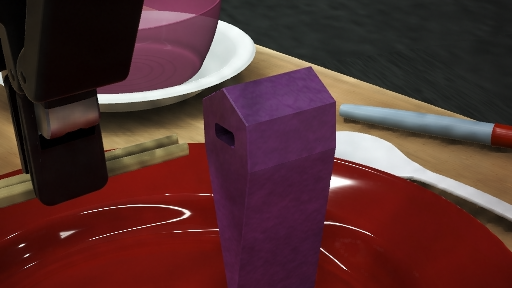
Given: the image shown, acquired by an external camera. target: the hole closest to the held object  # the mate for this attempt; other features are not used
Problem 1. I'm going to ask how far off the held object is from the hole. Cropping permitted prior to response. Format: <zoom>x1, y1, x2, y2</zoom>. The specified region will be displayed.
<zoom>80, 50, 280, 250</zoom>
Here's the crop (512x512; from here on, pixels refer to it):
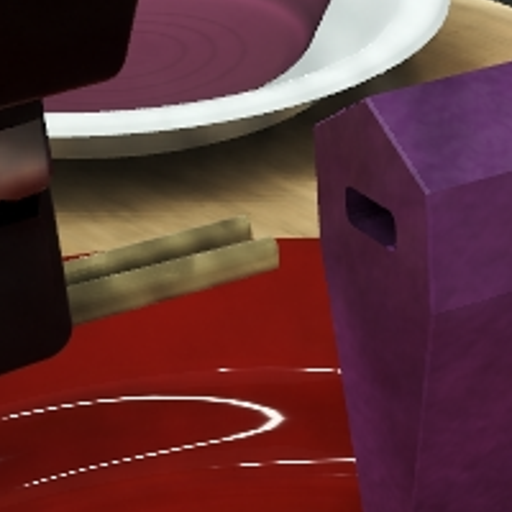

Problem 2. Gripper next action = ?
Swing the held object's rear end 3° to the near side, pivoting on its leading end. Move the held object 0.9 mm toward the bottom of the picture and 4.9 mm to the far side. Then push it straight in.

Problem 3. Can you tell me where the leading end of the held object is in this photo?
(260, 241)

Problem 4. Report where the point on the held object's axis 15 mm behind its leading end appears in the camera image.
(154, 270)

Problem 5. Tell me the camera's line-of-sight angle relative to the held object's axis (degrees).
68°

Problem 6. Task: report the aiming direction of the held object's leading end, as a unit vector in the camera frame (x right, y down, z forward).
[0.87, -0.24, 0.43]

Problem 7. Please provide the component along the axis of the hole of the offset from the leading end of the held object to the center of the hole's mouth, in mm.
18.7 mm

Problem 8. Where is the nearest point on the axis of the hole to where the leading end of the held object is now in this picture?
(247, 251)

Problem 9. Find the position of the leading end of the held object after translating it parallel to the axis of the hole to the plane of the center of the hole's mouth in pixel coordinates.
(384, 207)
